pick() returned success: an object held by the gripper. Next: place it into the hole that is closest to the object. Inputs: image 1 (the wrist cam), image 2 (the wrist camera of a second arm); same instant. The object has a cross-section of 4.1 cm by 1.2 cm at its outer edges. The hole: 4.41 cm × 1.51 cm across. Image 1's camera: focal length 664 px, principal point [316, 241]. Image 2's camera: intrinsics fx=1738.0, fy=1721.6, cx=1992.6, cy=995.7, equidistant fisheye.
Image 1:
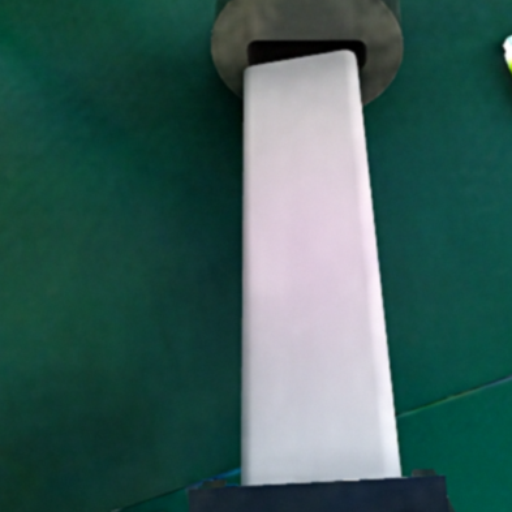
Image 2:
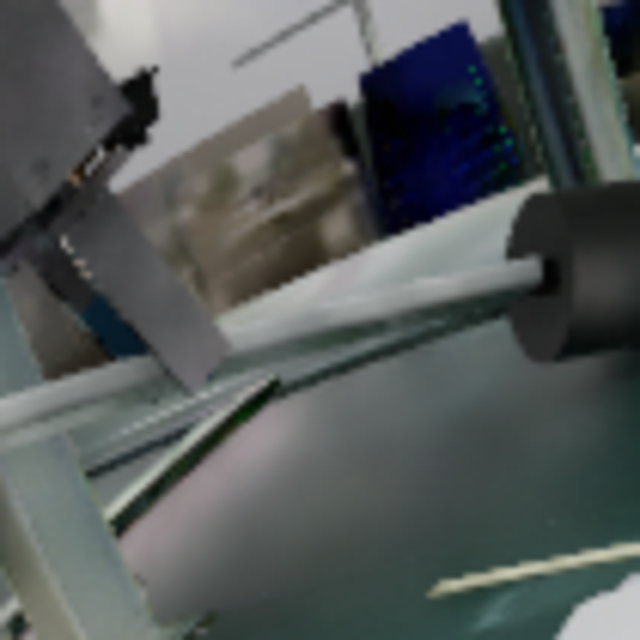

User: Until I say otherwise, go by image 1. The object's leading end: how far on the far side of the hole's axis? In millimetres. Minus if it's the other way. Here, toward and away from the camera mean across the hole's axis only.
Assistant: 0

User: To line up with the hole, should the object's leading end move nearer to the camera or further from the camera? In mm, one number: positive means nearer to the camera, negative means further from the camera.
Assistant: 0

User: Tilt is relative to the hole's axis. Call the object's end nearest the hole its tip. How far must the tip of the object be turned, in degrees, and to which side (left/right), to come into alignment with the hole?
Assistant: 3 degrees, right

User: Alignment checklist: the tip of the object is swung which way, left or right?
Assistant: left

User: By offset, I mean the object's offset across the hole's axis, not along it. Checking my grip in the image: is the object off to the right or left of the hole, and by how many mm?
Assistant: Left, 2 mm

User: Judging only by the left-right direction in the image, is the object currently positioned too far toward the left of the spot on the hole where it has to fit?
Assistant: Yes

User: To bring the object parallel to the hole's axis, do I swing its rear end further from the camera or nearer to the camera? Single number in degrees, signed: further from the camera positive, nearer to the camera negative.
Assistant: -1

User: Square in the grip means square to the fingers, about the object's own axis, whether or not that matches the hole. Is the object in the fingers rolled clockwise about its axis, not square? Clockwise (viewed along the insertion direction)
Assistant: no

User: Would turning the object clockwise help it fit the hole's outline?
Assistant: Yes.

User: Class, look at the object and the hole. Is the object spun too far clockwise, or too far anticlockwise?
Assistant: anticlockwise
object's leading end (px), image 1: [300, 69]
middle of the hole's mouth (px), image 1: [307, 55]
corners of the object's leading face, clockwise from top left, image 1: [240, 67], [354, 48], [358, 72], [249, 90]
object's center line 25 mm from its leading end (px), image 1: [302, 124]
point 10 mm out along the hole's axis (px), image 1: [306, 75]
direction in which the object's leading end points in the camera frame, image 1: [-0.05, -0.87, 0.49]
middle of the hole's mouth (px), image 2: [537, 278]
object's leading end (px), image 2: [519, 281]
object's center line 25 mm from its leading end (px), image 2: [467, 292]
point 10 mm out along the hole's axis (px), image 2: [516, 282]
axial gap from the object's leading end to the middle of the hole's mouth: 8 mm
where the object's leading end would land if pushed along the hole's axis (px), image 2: [535, 278]
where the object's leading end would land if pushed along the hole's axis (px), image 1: [300, 55]

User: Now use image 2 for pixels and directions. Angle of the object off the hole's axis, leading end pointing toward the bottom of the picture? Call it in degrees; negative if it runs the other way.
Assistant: -1

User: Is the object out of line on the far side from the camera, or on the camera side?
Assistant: On the far side from the camera, 2 mm.

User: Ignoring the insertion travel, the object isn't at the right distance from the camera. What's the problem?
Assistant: It's too far from the camera.
